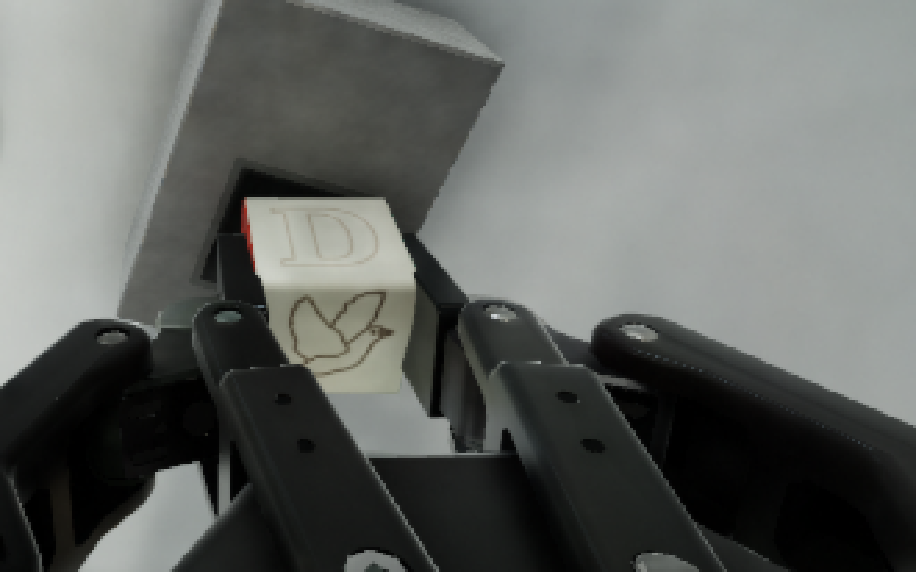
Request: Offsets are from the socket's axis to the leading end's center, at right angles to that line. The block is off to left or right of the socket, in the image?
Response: Right
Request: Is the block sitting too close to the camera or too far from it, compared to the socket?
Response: Too far
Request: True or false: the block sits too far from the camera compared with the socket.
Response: True
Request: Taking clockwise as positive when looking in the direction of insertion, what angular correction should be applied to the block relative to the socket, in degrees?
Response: 17°
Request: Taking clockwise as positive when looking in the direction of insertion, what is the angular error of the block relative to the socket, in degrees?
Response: -17°
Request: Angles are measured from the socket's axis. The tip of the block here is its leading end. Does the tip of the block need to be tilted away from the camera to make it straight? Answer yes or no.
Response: yes
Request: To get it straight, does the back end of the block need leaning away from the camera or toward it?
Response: Toward the camera
